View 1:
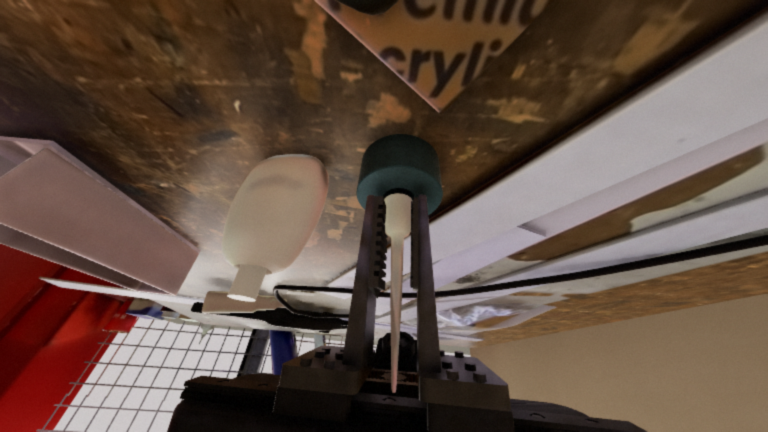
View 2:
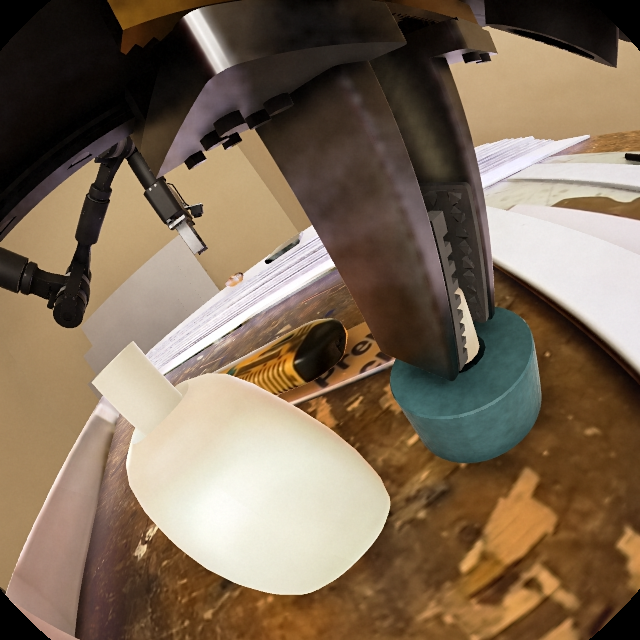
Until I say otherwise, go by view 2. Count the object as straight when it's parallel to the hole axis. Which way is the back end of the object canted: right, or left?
It's canted right.

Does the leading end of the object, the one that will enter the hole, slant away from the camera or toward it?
away

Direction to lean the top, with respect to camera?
Away from the camera.
